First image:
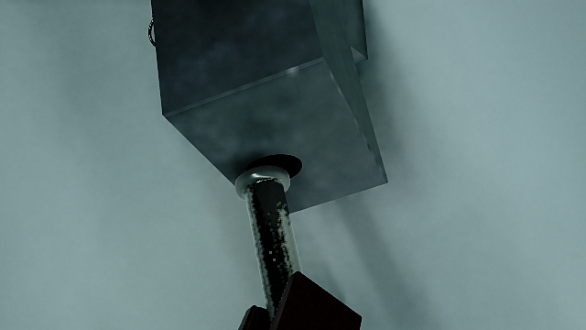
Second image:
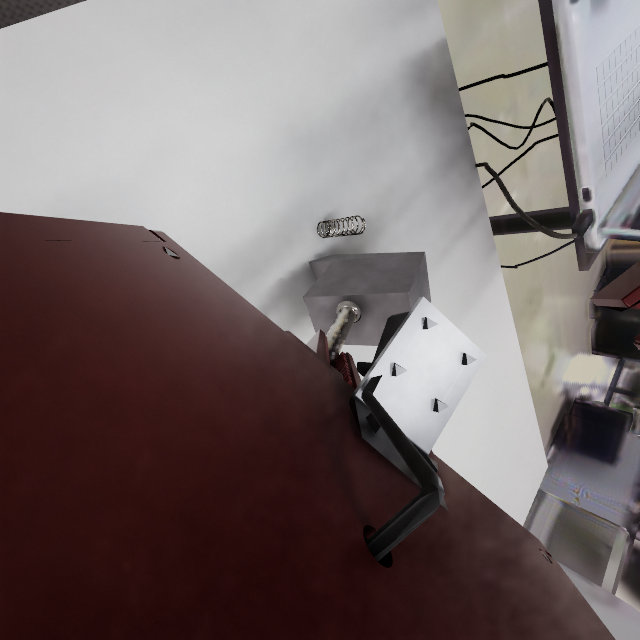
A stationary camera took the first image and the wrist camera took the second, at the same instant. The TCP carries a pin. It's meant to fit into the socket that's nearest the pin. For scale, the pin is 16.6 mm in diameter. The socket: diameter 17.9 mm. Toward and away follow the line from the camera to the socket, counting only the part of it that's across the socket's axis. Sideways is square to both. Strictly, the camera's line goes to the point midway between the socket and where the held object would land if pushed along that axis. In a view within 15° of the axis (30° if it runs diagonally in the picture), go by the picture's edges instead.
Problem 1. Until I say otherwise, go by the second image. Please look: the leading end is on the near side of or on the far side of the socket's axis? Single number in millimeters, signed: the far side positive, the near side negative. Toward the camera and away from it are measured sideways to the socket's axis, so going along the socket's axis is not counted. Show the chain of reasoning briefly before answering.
The second image: leading end at (349, 310), socket at (349, 312)
The first image: leading end at (261, 179), socket at (273, 169)
Let g be the gap along the axis, d the offset away from the second image's camera, and s the offset to the right in the second image
s ≈ -0.7 mm
In the second image it looks -1.2 mm out along the axis: 0.64 g + 0.77 d = -1.2
In the first image it looks -4.0 mm across the axis (right is positive): 0.91 d + 0.41 s = -4.0
Solving: g = 3.0 mm, d = -4.1 mm
Answer: -4.1
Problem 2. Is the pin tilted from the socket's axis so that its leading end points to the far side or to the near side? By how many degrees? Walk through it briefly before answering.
Leading end at (349, 310)
30 mm back along its center line: (335, 338)
If it were straight, that would be at (332, 337)
The difference has a component of 0.1 px to the far side
At about 1.15 px/mm, that's 0.1 / 1.15 = 0.1 mm
Its back end leans asin(0.1 / 30) = 0° that way
Answer: 0 degrees
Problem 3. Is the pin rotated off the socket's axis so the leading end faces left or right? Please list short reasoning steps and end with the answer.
Leading end at (349, 310)
30 mm back along its center line: (335, 338)
If it were straight, that would be at (332, 337)
The difference has a component of 3.0 px right
At about 1.63 px/mm, that's 3.0 / 1.63 = 1.8 mm
Its back end leans asin(1.8 / 30) = 3° that way, so its leading end points left
Answer: Left
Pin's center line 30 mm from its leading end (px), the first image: (280, 269)
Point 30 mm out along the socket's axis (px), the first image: (290, 260)
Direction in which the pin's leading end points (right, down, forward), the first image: [-0.20, -0.82, 0.53]
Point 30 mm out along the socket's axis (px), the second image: (333, 338)
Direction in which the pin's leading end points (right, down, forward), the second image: [0.35, -0.60, 0.72]
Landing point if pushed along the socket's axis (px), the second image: (350, 308)
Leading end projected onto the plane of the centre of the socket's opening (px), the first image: (260, 170)
